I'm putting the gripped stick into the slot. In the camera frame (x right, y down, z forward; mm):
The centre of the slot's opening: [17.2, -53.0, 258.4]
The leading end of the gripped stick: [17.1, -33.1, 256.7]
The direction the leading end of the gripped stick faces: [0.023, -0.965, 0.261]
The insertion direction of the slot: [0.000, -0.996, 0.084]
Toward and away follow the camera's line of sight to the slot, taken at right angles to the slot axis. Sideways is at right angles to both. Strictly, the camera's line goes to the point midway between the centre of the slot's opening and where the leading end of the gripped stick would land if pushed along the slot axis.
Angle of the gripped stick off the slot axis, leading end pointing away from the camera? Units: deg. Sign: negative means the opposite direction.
10

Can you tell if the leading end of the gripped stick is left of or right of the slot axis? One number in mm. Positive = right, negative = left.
-0.2

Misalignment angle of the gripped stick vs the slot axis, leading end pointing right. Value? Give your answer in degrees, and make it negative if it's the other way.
1
